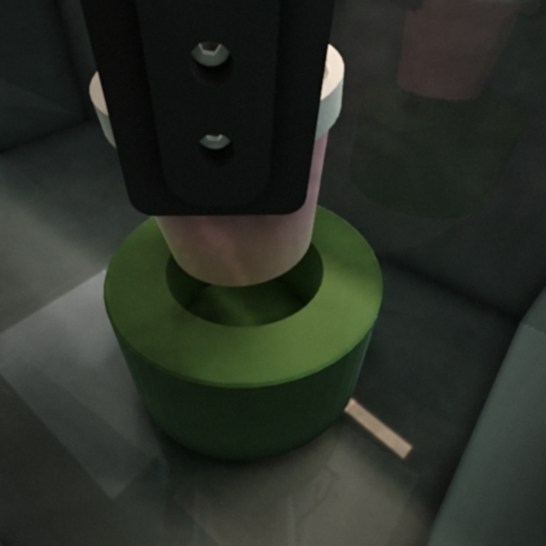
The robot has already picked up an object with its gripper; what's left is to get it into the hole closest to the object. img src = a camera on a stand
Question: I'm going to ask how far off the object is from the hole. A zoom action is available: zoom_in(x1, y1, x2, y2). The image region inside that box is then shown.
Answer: zoom_in(70, 90, 400, 420)
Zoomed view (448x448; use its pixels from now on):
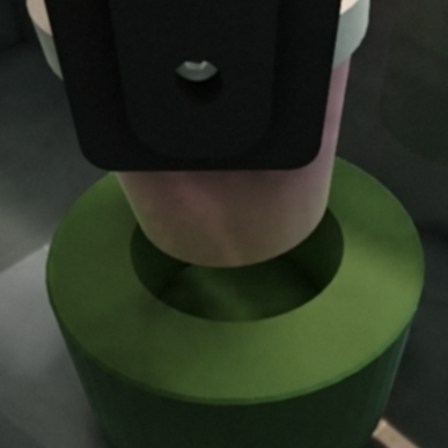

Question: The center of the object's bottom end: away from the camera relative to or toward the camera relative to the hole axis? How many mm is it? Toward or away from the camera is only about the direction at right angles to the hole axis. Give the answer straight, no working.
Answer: 4.7 mm away

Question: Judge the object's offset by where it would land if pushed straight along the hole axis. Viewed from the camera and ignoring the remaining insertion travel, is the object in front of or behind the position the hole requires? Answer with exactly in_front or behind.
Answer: behind

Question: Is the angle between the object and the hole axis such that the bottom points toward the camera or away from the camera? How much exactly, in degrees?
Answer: 4° away

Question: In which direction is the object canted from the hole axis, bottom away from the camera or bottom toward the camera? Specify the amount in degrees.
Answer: 4° away

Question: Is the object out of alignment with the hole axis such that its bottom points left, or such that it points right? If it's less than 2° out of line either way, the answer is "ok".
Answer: right

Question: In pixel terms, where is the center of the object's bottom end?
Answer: [232, 194]

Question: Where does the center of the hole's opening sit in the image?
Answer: [238, 238]

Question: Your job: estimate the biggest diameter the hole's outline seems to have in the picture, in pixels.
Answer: 214

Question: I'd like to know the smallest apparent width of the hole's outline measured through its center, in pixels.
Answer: 147

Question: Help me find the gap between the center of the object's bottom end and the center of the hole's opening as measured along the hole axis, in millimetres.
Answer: 9.5

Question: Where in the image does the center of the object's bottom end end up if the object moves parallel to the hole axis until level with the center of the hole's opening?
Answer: [233, 225]

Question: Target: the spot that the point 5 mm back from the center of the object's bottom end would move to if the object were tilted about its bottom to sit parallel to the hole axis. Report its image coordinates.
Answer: [231, 177]
